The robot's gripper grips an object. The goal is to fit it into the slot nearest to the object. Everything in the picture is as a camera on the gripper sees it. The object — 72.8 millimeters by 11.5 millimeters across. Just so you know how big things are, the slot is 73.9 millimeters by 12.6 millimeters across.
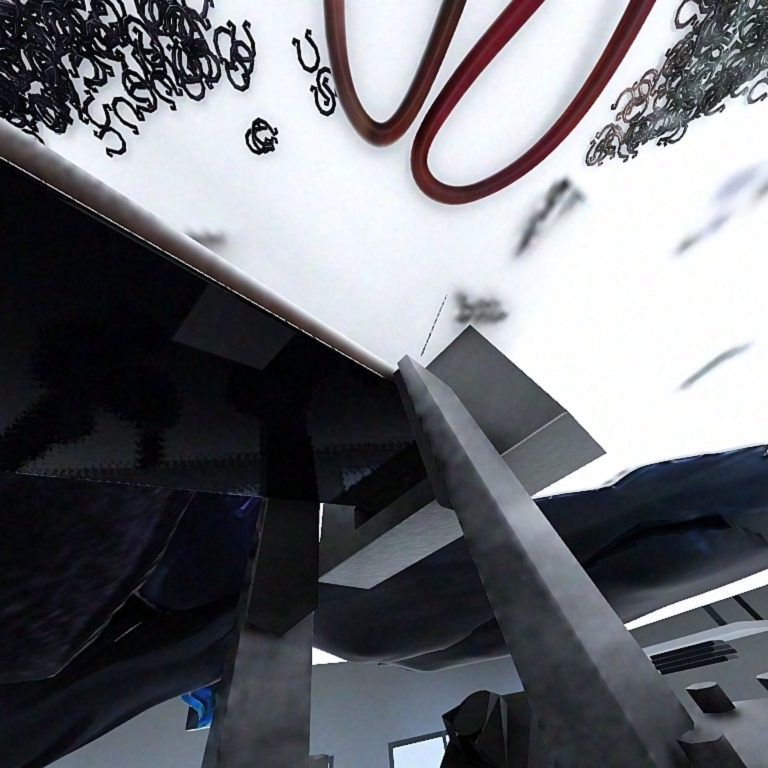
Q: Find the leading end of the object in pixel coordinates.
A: (408, 462)
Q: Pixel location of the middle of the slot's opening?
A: (398, 485)
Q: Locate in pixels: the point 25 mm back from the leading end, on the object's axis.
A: (371, 451)
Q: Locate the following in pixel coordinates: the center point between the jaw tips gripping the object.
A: (348, 447)
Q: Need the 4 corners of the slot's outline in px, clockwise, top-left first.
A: (354, 507), (448, 433), (458, 454), (354, 530)
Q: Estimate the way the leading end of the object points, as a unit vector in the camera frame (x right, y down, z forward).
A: [0.69, 0.38, 0.61]
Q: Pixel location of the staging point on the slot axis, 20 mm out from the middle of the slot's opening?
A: (367, 472)
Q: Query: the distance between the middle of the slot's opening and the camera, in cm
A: 13.4 cm
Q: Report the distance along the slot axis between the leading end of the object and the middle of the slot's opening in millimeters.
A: 5.6 mm
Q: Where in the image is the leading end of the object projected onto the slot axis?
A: (390, 481)
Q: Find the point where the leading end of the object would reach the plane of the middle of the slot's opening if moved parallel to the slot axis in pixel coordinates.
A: (416, 466)
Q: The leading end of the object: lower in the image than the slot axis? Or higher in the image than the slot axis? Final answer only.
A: higher
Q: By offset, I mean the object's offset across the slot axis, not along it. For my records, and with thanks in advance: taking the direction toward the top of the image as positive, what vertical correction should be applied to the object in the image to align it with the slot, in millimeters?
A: -11.7 mm
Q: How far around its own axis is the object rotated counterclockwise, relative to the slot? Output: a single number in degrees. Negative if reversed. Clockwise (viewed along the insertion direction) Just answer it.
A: -2
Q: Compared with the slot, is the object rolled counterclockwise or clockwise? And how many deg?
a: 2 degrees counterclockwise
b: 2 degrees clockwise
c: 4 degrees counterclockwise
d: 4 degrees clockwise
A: b
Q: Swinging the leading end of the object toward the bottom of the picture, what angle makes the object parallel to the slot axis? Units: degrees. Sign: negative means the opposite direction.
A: 7
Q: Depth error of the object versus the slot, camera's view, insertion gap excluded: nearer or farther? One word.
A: nearer
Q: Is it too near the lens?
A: Yes
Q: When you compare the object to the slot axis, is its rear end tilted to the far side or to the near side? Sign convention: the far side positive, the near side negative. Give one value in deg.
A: -9
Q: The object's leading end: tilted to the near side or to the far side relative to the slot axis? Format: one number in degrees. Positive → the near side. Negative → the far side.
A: -9
